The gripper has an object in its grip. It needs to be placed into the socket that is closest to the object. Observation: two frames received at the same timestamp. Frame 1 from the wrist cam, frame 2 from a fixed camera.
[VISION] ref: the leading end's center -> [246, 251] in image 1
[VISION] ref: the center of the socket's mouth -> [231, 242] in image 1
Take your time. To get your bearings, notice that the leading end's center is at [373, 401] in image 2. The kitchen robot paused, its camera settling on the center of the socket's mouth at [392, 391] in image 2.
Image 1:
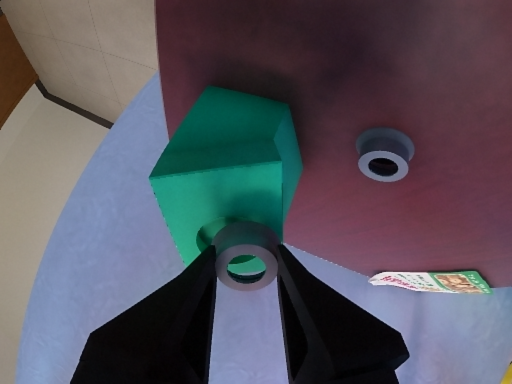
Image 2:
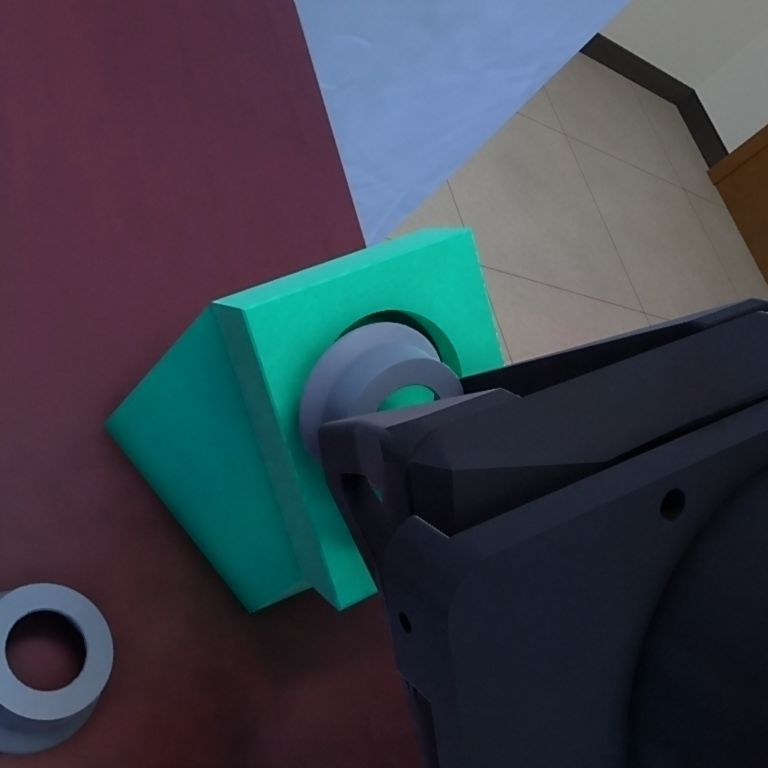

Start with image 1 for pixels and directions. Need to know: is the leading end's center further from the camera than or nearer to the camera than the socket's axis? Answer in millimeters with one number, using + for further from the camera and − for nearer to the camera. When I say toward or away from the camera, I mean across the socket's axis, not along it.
+1
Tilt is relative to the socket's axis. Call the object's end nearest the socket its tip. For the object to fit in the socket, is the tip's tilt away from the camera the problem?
Yes
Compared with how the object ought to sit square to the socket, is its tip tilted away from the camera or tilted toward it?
Away from the camera
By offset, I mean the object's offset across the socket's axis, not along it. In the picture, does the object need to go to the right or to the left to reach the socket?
It needs to go to the left.
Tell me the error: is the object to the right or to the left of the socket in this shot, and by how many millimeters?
To the right, 8 millimeters
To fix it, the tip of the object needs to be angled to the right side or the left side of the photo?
It needs to be angled to the left side.
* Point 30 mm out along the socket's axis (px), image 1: [232, 289]
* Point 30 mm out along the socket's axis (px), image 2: [454, 411]
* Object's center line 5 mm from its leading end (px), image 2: [384, 409]
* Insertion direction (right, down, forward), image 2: [-0.43, -0.14, 0.89]
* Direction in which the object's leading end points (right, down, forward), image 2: [-0.51, -0.33, 0.80]
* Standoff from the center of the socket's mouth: 6 mm
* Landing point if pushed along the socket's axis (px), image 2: [361, 397]
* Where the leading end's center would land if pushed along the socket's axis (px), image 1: [245, 242]
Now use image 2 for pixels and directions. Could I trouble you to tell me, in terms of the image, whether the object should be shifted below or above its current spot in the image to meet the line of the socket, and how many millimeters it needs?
Above, 4 mm
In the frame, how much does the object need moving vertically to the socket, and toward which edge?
4 mm, toward the top edge
